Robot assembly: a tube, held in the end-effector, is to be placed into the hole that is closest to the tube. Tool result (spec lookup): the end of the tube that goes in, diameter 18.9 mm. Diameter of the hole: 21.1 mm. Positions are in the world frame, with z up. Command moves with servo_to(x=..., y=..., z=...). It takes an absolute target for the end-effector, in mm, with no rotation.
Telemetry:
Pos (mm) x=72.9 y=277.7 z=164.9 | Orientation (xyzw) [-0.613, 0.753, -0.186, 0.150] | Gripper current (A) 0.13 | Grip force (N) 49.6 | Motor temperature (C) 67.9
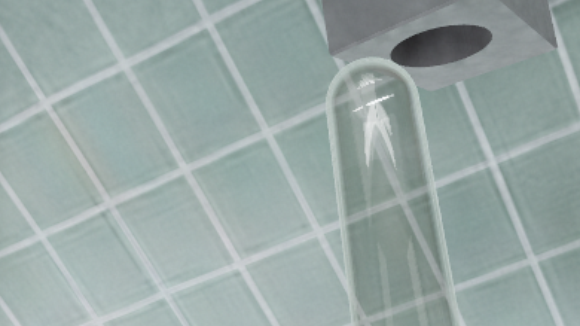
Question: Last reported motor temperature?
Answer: 67.9 C

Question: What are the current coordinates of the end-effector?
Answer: x=72.9 y=277.7 z=164.9
